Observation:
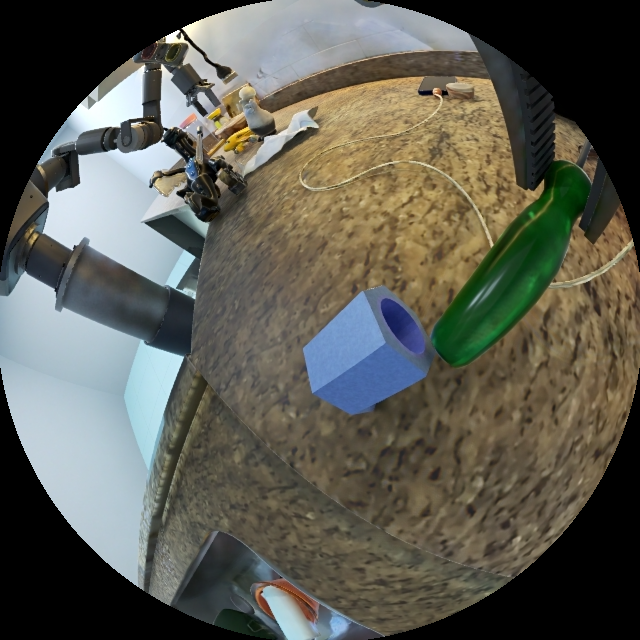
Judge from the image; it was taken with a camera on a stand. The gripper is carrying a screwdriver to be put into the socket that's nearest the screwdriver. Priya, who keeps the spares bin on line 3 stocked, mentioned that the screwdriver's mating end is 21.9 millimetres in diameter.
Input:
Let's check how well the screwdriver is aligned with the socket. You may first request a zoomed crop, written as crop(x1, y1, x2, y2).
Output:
crop(290, 140, 590, 440)
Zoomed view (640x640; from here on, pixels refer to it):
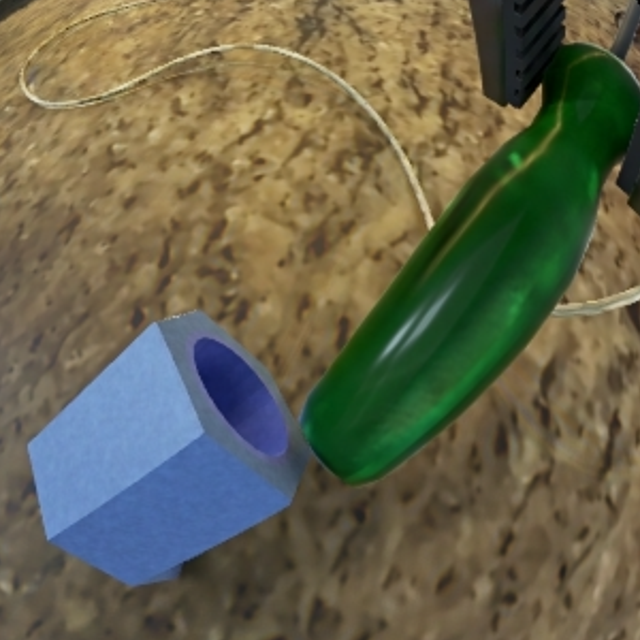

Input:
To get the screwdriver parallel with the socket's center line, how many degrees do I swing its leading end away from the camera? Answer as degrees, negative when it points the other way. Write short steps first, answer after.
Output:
If it were straight, the screwdriver would be seen about 73° from end-on
It's seen about 75° from end-on
Its rear end leans 75 - 73 = 2° away from the camera, so its leading end points toward the camera
Answer: +2

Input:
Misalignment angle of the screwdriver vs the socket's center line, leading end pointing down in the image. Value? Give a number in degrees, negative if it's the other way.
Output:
+9

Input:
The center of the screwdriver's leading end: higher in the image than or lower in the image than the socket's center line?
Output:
Lower
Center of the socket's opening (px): [243, 394]
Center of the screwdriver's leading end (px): [324, 457]
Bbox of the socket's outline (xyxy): [193, 337, 287, 456]
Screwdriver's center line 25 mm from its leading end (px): [428, 348]
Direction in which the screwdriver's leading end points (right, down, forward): [-0.51, 0.70, 0.50]
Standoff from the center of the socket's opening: 4.7 mm
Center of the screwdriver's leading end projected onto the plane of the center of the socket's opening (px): [302, 471]
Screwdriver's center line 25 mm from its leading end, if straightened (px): [445, 369]
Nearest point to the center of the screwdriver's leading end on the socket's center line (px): [264, 378]
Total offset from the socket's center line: 17.0 mm
